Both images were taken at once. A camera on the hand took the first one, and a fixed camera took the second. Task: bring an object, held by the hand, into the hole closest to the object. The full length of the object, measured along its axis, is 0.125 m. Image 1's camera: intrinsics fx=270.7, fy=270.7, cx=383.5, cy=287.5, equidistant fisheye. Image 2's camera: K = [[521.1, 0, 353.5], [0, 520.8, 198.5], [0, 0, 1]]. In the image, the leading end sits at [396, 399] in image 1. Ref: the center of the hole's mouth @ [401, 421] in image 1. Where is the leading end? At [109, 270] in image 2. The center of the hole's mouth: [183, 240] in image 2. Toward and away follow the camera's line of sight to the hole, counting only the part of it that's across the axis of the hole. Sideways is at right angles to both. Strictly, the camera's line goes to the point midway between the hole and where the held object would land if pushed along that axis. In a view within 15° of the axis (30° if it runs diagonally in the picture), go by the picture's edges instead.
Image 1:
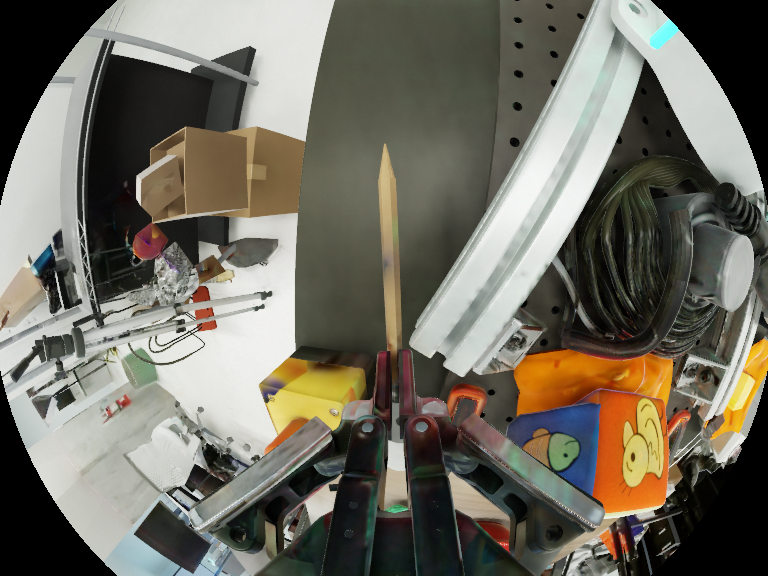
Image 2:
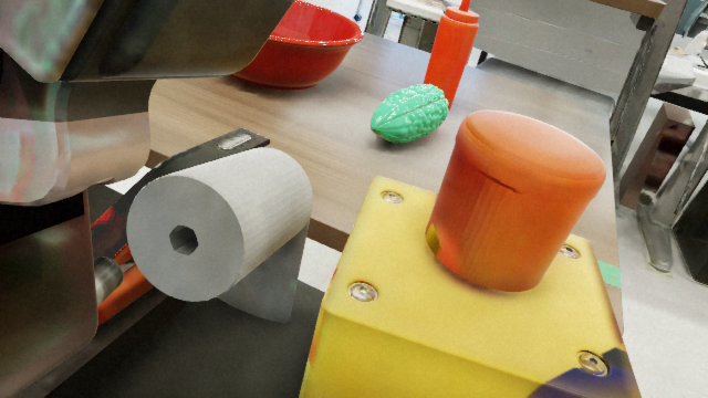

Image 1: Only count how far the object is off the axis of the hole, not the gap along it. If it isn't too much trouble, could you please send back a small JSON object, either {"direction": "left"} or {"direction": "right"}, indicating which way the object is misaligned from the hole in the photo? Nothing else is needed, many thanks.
{"direction": "left"}
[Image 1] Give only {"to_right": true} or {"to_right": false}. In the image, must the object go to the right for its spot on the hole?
{"to_right": true}
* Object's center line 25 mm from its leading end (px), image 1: [395, 362]
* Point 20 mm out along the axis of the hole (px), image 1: [402, 404]
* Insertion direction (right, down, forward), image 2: [0.24, -0.22, 0.95]
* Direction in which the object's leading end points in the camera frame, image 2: [0.23, -0.45, 0.86]
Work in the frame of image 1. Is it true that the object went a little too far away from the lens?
No
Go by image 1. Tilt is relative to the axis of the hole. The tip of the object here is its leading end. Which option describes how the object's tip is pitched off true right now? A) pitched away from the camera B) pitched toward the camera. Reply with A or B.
B
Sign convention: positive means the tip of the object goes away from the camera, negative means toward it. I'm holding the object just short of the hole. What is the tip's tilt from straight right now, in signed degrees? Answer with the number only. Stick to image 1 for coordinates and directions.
-14
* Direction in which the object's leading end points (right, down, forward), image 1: [0.05, 0.95, 0.30]
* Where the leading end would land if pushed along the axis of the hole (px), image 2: [194, 226]
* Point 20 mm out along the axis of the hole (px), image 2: [130, 268]
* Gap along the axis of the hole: 30.0 mm
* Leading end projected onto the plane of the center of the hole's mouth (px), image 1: [397, 426]
